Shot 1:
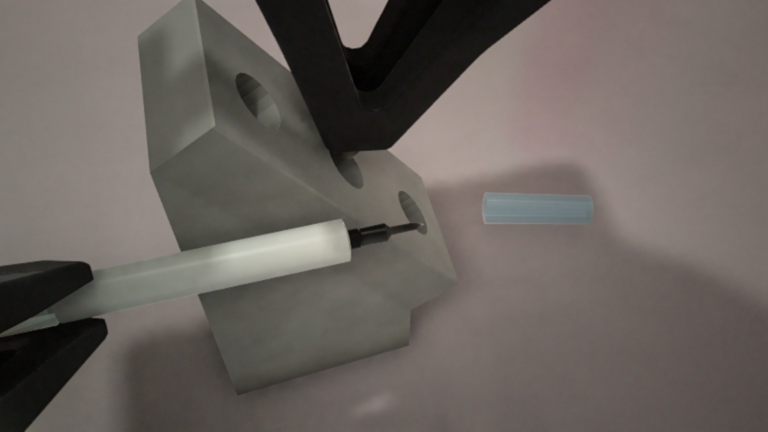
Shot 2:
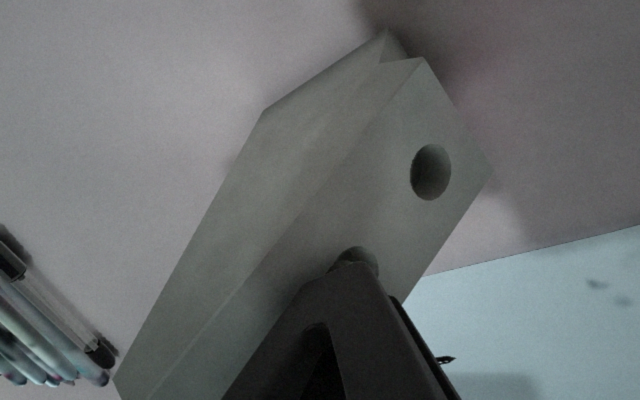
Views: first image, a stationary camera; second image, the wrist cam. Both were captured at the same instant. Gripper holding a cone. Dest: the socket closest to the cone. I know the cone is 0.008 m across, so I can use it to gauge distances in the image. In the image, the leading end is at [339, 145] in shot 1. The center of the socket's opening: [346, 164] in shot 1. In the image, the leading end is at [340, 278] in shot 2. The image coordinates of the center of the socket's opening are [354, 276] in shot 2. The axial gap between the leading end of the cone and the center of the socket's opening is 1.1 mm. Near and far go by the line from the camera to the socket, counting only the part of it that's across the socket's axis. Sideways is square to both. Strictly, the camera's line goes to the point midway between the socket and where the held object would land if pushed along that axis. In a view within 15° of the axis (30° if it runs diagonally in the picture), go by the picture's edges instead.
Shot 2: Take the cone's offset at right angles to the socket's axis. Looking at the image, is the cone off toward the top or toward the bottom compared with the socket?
It's off toward the bottom of the image.
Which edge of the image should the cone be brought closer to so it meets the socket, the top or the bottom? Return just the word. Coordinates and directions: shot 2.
top
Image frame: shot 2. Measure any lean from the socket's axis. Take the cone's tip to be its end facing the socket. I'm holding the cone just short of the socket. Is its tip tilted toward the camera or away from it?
Away from the camera.
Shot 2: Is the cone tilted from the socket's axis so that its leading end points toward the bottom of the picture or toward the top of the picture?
Up
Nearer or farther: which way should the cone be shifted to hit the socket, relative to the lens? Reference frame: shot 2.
Farther
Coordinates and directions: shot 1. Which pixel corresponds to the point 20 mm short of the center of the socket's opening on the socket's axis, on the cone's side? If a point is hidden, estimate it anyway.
[419, 117]
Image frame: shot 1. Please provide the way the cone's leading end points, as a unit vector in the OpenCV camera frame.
[-0.69, 0.54, 0.47]
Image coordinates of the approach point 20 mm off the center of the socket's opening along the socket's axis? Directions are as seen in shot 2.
[422, 305]
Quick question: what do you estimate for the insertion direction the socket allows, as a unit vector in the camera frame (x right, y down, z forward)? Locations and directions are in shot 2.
[-0.54, -0.13, 0.83]
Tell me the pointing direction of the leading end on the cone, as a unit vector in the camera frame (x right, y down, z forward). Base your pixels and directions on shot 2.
[-0.42, -0.26, 0.87]
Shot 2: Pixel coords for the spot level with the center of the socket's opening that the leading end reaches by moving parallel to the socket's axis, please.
[337, 276]
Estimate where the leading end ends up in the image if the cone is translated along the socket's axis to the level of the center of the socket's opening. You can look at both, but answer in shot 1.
[336, 147]
